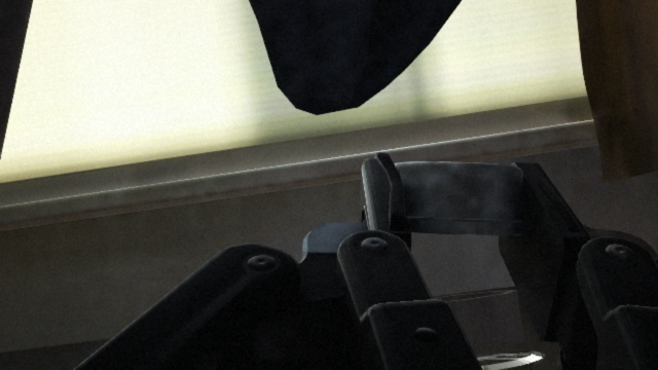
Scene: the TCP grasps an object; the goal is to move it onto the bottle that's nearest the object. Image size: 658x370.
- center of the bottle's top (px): (459, 296)
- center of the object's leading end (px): (452, 231)
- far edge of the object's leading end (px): (453, 229)
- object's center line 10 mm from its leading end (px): (454, 184)
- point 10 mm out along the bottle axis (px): (453, 248)
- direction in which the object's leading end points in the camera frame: [-0.03, 1.00, -0.02]
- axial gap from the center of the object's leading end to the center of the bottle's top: 13.5 mm
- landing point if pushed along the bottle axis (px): (462, 296)
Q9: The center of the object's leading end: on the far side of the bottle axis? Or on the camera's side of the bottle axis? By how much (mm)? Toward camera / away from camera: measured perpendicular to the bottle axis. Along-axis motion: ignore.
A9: Unclear from this view: probably between 3.0 mm to the camera's side and 13.0 mm to the far side. I'd look again from closer, or from another side.
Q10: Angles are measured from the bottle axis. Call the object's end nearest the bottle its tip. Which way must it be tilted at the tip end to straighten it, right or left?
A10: right
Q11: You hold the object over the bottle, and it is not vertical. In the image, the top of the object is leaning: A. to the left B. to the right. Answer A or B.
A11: B
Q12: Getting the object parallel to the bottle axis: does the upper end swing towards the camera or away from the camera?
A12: away
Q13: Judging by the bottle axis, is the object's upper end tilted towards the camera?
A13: yes
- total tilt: 10 degrees
